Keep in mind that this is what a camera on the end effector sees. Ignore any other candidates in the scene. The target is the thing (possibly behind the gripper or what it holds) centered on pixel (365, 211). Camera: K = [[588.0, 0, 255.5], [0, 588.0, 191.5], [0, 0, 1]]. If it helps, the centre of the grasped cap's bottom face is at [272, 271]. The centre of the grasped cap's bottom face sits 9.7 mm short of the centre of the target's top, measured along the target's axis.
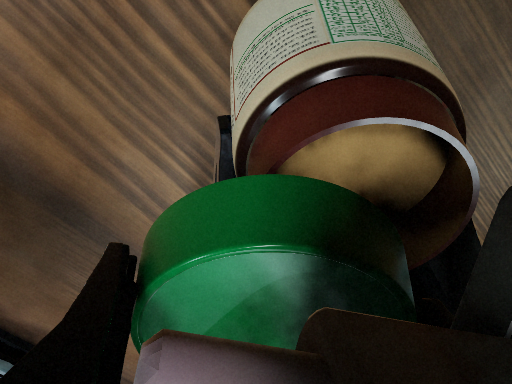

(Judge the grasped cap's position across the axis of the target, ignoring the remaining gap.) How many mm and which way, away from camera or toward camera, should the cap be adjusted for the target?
5.5 mm toward the camera.

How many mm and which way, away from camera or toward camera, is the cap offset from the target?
5.5 mm away from the camera.

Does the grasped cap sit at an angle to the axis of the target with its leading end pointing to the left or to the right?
Right

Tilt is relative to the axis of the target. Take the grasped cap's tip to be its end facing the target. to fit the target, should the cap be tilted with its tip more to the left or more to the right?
left

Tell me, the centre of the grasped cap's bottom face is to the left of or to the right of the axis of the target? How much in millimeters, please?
26.5 mm left

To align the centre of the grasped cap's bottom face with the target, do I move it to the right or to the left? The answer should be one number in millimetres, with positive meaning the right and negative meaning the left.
26.5

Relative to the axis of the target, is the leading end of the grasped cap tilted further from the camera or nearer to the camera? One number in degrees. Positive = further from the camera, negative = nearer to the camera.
0
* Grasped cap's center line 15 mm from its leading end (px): [272, 320]
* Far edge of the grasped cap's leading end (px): [293, 342]
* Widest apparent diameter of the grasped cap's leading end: 263 px
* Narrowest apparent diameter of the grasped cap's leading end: 169 px
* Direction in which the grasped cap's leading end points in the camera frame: [0.02, -0.69, 0.73]
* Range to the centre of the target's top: 15.5 cm
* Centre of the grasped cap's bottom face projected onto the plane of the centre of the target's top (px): [269, 243]
